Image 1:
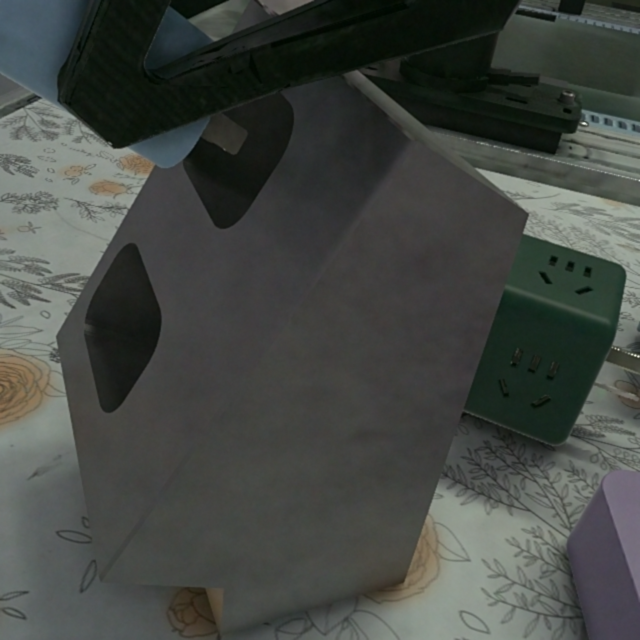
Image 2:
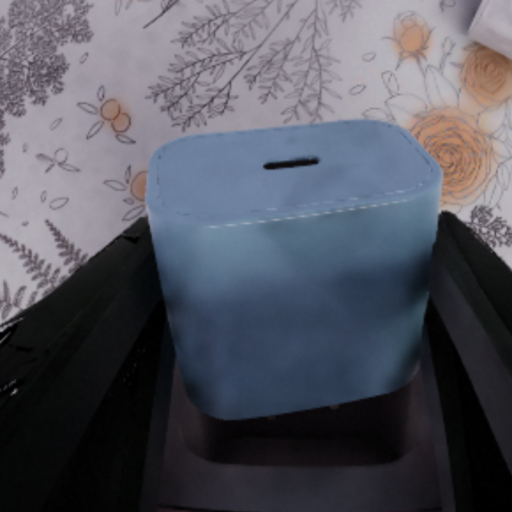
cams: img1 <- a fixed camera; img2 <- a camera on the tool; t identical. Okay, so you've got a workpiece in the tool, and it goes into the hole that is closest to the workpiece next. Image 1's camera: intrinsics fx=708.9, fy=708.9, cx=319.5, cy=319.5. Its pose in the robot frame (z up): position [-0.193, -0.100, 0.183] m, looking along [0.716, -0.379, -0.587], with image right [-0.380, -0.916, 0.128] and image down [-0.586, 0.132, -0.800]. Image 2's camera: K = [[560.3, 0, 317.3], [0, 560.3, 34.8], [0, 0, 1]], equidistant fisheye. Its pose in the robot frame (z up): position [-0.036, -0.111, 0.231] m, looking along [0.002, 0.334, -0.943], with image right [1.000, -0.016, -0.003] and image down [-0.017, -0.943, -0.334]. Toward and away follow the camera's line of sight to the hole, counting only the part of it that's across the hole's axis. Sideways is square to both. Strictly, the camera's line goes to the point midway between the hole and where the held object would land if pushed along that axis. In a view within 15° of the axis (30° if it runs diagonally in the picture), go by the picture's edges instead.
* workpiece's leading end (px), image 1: (229, 138)
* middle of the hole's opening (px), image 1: (232, 139)
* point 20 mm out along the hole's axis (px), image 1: (157, 100)
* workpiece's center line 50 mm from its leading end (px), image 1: (28, 3)
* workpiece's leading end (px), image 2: (300, 404)
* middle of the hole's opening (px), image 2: (300, 407)
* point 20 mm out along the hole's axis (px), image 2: (296, 336)
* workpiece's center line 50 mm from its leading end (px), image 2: (292, 204)
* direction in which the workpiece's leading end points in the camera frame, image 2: [0.01, 0.97, 0.26]
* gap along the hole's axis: 0.6 mm
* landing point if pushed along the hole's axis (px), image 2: (300, 406)
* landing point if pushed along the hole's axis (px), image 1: (232, 139)
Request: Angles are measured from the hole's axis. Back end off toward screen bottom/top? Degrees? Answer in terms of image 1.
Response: Toward screen top, 5°
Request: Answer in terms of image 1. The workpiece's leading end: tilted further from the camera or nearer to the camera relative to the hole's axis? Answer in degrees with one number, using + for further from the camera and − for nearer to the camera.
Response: 1
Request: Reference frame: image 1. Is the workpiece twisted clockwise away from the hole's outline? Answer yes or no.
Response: No
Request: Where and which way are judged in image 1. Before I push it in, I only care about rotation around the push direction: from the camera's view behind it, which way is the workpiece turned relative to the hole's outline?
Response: Counterclockwise
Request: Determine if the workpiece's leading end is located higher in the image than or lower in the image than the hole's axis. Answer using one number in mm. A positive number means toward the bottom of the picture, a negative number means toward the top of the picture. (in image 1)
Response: 0.0
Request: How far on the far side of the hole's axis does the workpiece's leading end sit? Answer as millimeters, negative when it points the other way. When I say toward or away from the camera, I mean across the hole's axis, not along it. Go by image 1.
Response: 0.1
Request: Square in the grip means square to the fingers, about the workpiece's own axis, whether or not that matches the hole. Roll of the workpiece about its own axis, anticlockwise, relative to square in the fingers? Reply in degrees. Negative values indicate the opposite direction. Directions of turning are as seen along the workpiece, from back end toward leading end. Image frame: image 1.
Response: 13
